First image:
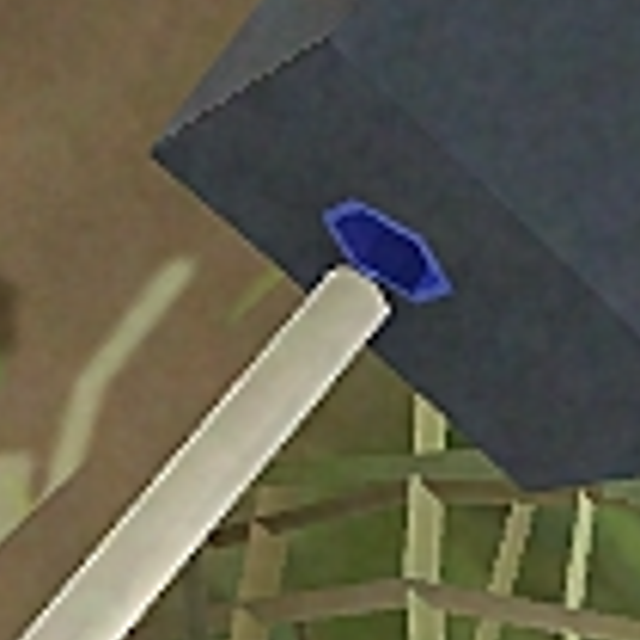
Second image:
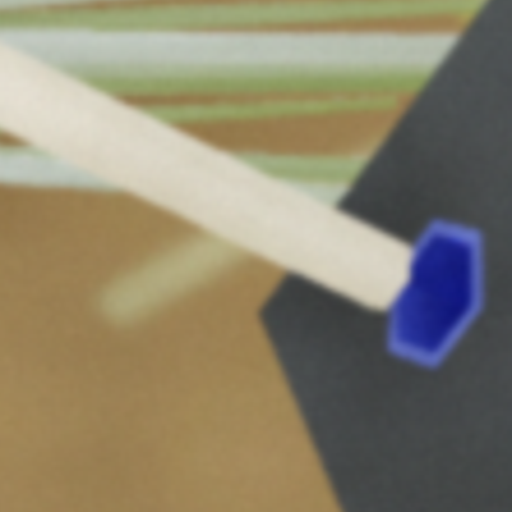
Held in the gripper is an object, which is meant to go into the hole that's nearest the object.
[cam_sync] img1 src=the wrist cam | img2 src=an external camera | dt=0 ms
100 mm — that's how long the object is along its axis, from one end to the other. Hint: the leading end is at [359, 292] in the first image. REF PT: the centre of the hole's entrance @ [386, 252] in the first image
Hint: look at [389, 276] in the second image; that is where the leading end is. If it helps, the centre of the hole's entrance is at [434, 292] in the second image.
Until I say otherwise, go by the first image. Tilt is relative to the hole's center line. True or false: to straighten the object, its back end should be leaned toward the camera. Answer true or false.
false
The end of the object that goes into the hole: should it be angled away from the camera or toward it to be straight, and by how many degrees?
Toward the camera, 3°
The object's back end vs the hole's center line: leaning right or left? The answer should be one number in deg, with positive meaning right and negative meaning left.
-5
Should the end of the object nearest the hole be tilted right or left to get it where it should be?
left
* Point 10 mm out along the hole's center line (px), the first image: [308, 366]
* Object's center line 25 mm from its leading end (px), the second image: [38, 104]
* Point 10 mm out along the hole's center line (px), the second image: [302, 240]
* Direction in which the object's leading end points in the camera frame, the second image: [0.83, 0.41, 0.38]
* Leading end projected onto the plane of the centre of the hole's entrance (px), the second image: [434, 294]
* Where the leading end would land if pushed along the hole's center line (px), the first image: [386, 253]
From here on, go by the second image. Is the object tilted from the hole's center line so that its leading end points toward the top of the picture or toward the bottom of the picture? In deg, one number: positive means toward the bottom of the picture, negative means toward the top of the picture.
+4
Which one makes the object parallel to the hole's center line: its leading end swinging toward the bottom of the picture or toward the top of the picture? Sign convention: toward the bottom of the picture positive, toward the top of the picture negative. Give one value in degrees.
-4
